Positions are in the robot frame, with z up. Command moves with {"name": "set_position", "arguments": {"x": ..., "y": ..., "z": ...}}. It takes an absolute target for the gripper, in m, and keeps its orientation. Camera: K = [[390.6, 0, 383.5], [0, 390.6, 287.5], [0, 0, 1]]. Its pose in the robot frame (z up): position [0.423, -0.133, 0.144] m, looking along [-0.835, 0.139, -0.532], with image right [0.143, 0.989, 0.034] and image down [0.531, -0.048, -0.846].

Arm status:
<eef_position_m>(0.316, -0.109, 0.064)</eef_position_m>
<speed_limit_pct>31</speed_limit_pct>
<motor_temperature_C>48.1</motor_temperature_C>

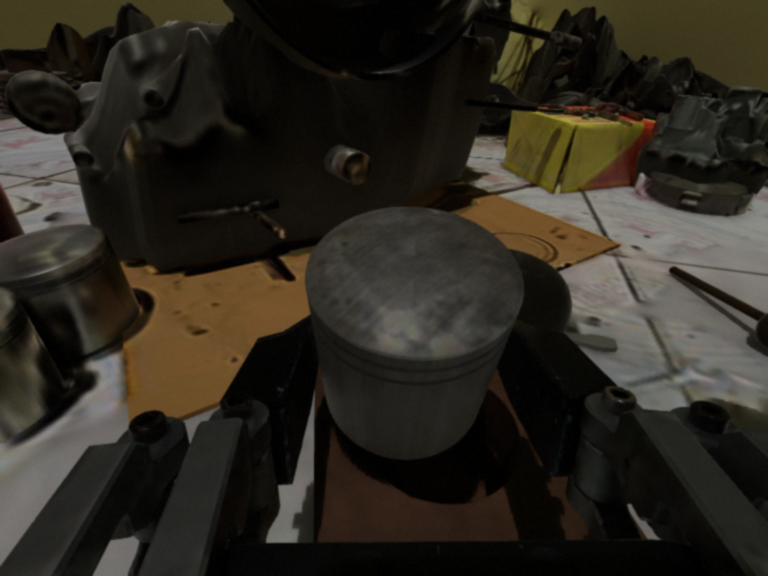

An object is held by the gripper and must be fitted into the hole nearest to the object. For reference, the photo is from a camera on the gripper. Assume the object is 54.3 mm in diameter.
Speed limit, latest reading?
31%

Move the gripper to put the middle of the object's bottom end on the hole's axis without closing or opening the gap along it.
{"name": "set_position", "arguments": {"x": 0.326, "y": -0.098, "z": 0.064}}

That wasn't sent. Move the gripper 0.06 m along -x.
{"name": "set_position", "arguments": {"x": 0.256, "y": -0.109, "z": 0.064}}
